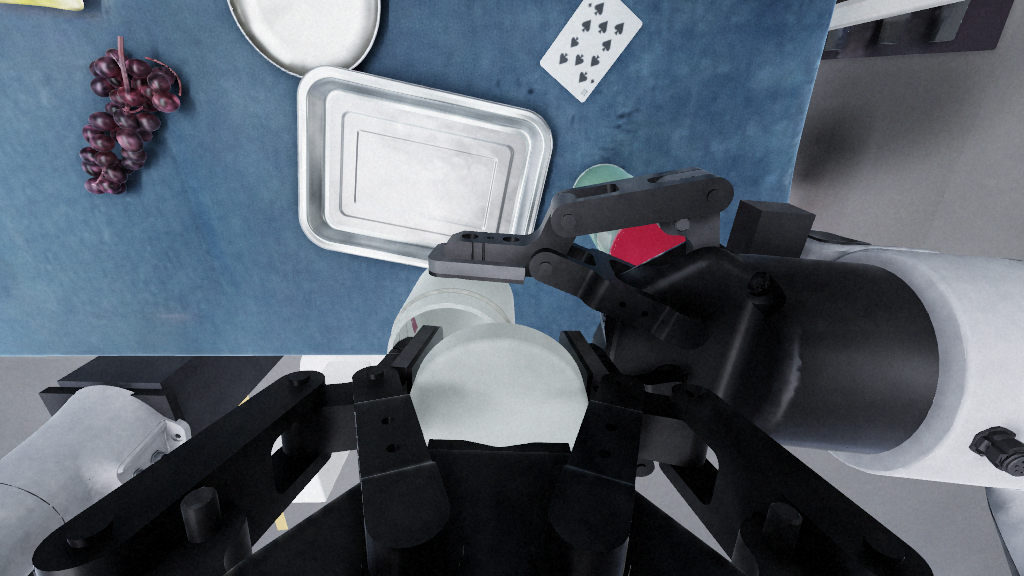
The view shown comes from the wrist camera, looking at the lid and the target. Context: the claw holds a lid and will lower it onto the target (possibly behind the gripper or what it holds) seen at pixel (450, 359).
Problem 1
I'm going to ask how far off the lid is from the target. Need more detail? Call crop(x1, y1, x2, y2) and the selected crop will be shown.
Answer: crop(230, 130, 650, 550)
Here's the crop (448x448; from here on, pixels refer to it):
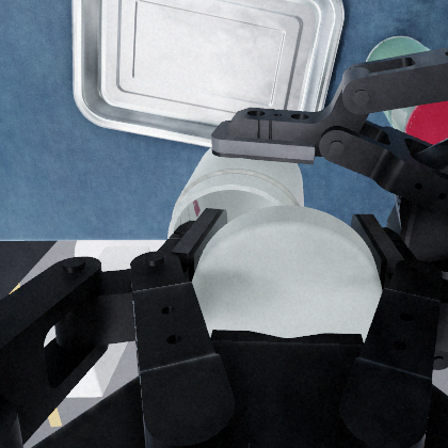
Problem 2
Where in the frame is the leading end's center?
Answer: (287, 284)
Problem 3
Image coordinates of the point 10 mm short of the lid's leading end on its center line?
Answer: (286, 307)
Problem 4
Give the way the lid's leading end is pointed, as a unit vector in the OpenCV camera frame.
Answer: [-0.01, -0.39, 0.92]
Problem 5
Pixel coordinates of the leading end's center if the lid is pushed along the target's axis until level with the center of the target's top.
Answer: (289, 246)
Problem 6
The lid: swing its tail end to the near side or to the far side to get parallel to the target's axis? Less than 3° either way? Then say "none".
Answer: none
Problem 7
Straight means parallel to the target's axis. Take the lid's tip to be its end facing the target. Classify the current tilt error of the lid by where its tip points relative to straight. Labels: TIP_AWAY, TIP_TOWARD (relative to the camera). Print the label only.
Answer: TIP_AWAY
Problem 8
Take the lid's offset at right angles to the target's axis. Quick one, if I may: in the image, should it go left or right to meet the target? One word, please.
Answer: left
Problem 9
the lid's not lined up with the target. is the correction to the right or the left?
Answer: to the left
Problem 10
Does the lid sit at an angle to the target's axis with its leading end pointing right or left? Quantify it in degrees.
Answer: 0°
